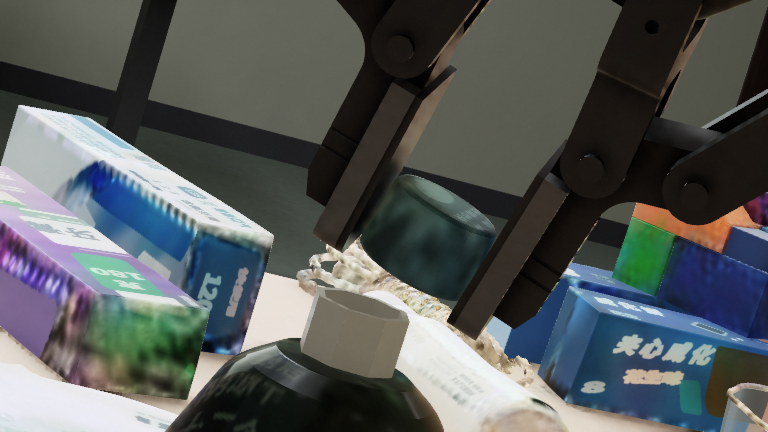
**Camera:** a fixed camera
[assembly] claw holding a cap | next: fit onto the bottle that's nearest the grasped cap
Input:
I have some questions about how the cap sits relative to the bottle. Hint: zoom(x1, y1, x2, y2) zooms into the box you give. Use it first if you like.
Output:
zoom(220, 80, 520, 380)
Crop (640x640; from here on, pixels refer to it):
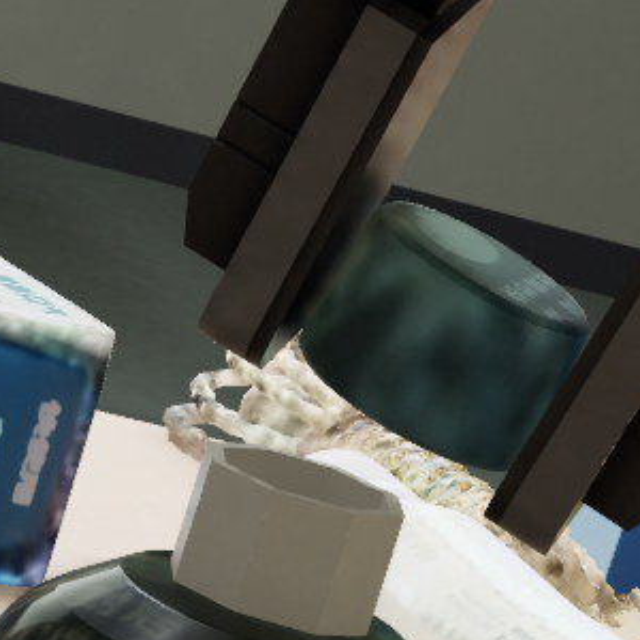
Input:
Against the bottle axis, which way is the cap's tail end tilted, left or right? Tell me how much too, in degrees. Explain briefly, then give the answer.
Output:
Leading end at x=404, y=405
10 mm back along its center line: x=458, y=313
If it were straight, that would be at x=437, y=302
The difference has a component of 23.4 px right
At about 11.0 px/mm, that's 23.4 / 11.0 = 2.1 mm
Its tail end leans asin(2.1 / 10) = 12° that way, so its leading end points left
Answer: right, 12°
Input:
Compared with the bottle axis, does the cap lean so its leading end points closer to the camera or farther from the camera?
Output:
farther
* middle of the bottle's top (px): x=306, y=478
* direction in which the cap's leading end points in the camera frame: [-0.49, 0.84, 0.22]
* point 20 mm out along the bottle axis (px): x=371, y=273
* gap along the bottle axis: 9.3 mm
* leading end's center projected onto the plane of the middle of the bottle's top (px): x=373, y=500
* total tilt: 13°
